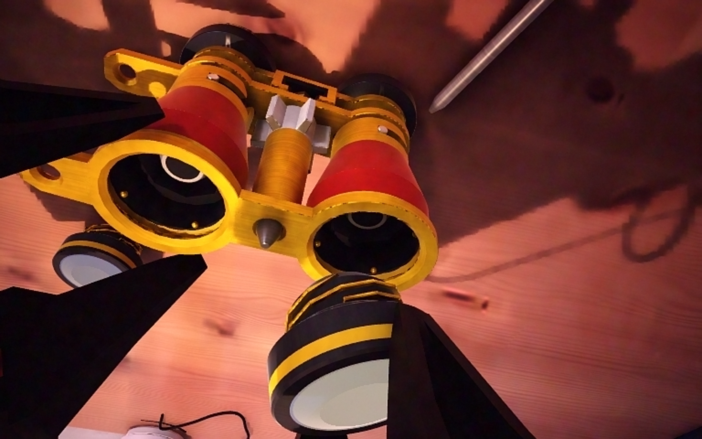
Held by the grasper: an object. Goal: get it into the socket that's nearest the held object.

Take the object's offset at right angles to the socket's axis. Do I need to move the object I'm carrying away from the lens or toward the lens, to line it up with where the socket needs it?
I need to move it away from the lens.
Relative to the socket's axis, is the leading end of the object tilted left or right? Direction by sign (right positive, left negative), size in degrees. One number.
-15
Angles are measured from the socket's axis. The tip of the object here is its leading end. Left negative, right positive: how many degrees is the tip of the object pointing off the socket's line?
-15°
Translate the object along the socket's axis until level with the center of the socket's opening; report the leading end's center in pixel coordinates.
(344, 245)
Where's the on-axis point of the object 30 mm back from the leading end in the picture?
(360, 381)
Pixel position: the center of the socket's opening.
(365, 254)
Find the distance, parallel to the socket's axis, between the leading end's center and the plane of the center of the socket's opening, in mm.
24 mm
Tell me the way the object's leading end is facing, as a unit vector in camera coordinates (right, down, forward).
[-0.21, -0.69, 0.69]
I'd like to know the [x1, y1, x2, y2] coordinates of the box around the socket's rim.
[308, 213, 424, 289]
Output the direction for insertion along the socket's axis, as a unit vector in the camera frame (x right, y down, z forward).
[0.06, -0.70, 0.71]
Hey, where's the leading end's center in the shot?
(340, 297)
